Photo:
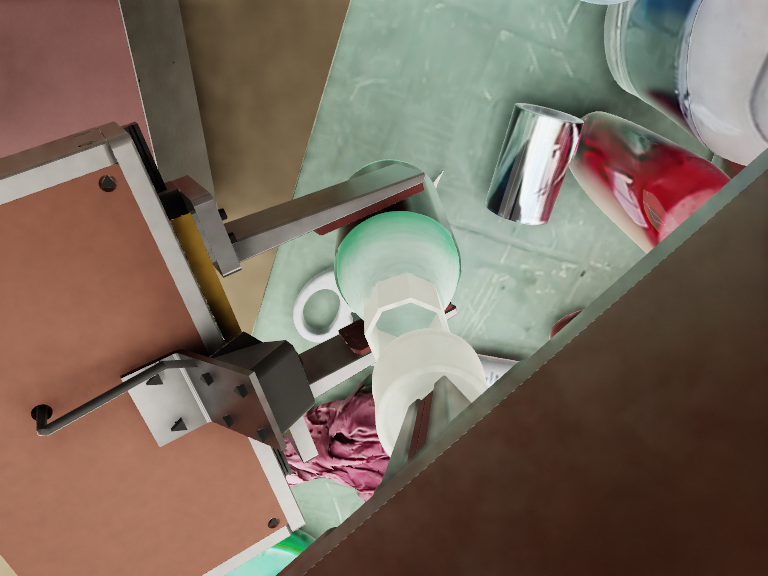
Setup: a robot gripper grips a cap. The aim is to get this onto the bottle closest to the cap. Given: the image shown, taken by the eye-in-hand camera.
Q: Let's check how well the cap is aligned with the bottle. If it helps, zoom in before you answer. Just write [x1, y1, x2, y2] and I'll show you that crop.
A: [320, 230, 540, 450]
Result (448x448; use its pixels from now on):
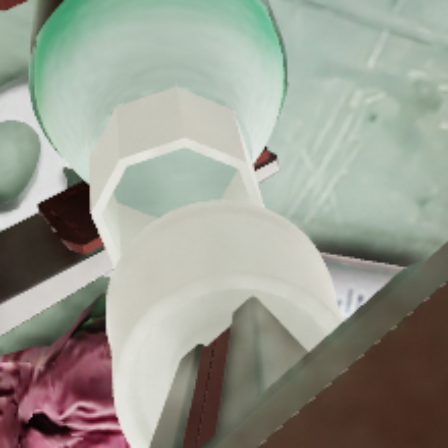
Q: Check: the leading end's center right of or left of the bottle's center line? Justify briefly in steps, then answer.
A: Leading end at [218, 305], bottle at [179, 215]
Gap along the axis ≈ 15.7 mm
Pushed straight on, it lands at [207, 242]
Its miss has a component of 23.5 px right
Scale that way ≈ 6.76 px/mm
Offset = 23.5 / 6.76 = 3.5 mm
Answer: right
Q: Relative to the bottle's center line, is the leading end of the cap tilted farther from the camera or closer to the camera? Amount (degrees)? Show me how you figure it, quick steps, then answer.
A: If it were straight, the cap would be seen about 36° from end-on
It's seen about 23° from end-on
Its rear end leans 36 - 23 = 13° closer to the camera, so its leading end points farther from the camera
Answer: 13 degrees farther
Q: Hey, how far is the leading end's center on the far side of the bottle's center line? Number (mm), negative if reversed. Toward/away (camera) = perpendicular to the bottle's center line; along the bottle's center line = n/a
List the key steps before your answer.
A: Leading end at [218, 305], bottle at [179, 215]
Gap along the axis ≈ 15.7 mm
Pushed straight on, it lands at [207, 242]
Its miss has a component of 31.0 px farther from the camera
Scale that way ≈ 5.71 px/mm
Offset = 31.0 / 5.71 = 5.4 mm
Answer: +5.4
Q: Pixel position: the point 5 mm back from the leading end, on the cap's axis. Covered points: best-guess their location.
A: [222, 319]
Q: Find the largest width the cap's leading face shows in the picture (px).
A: 226
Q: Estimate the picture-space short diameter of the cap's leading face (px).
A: 210
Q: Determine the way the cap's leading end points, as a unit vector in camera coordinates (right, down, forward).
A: [-0.02, -0.24, 0.97]
